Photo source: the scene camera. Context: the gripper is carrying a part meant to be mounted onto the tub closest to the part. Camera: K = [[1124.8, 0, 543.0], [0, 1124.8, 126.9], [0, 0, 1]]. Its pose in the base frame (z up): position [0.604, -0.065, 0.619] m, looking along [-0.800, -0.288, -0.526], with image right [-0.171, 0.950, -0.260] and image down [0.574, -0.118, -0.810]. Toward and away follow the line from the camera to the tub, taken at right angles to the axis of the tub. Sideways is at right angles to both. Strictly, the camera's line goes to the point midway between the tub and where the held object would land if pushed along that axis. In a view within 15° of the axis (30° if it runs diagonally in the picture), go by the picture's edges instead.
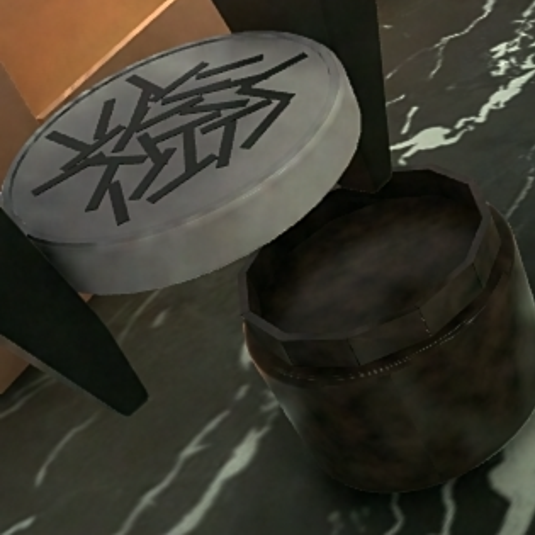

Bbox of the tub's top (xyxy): [238, 164, 488, 340]

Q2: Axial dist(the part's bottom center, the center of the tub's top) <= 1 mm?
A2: No

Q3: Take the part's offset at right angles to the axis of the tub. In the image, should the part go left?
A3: No

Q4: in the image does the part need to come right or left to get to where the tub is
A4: right

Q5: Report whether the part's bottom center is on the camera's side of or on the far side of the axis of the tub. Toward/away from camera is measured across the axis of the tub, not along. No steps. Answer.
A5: Camera's side

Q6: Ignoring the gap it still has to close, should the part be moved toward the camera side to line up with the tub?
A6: No
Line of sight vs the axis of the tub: 56°
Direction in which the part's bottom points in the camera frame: [0.23, 0.79, 0.56]
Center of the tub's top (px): (362, 245)

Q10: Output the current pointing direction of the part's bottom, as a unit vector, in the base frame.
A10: [-0.03, -0.04, -1.00]
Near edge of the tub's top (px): (404, 316)

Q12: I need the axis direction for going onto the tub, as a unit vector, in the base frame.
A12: [0.00, 0.00, -1.00]
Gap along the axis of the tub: 26.5 mm
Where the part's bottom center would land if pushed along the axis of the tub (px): (270, 311)

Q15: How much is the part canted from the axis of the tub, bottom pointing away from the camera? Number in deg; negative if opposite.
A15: 3
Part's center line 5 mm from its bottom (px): (181, 144)
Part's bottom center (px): (196, 172)

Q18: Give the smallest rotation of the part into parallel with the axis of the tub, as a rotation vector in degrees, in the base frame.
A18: [2, -2, 0]
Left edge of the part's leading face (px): (24, 250)
